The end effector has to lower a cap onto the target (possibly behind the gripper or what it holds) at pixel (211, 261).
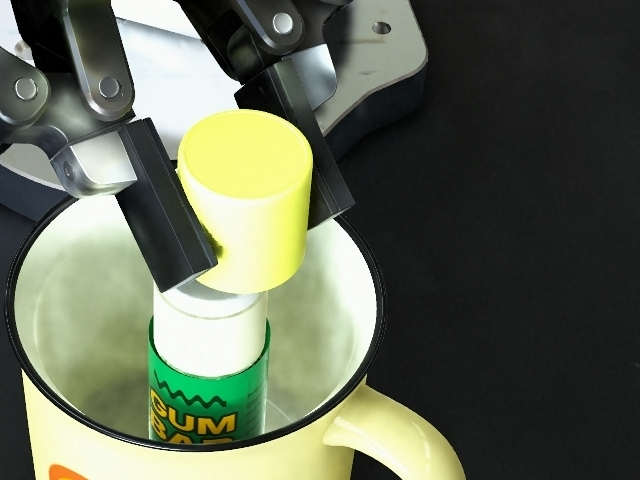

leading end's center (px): [240, 245]
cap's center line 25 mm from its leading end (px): [244, 168]
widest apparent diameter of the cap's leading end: 131 px
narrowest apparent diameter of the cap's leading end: 95 px
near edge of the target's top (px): [210, 302]
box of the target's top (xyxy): [158, 222, 264, 302]
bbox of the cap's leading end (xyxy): [175, 198, 305, 293]
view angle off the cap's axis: 43°

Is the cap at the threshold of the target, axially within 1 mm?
no
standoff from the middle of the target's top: 5 mm
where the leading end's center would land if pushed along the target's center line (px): [239, 260]

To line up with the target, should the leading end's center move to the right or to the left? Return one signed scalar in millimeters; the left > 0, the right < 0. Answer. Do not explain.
7

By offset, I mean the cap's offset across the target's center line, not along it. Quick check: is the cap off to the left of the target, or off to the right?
It's off to the right.

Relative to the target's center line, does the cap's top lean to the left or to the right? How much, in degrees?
right, 1°

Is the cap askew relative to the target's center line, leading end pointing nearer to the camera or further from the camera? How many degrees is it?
0°
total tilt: 1°
